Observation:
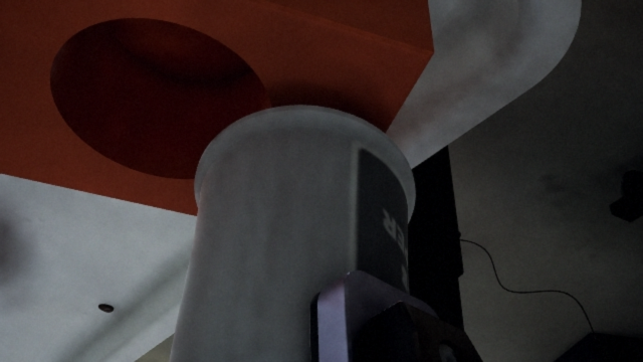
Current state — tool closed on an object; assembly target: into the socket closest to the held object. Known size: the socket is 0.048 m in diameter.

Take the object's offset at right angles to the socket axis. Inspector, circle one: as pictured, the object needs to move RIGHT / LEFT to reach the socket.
Left
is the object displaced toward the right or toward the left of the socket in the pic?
toward the right
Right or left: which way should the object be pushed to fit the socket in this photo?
It should be pushed to the left.
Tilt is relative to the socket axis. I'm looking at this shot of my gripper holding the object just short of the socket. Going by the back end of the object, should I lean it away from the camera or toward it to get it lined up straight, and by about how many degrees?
Away from the camera, 9°
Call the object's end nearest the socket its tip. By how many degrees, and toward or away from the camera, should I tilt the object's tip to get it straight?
9 degrees, toward the camera.
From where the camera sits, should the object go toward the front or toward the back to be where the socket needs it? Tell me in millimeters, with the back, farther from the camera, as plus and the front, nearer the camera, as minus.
-1.8 mm
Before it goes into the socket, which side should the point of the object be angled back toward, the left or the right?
It should be angled back toward the left.
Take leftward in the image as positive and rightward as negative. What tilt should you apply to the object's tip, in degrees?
2°
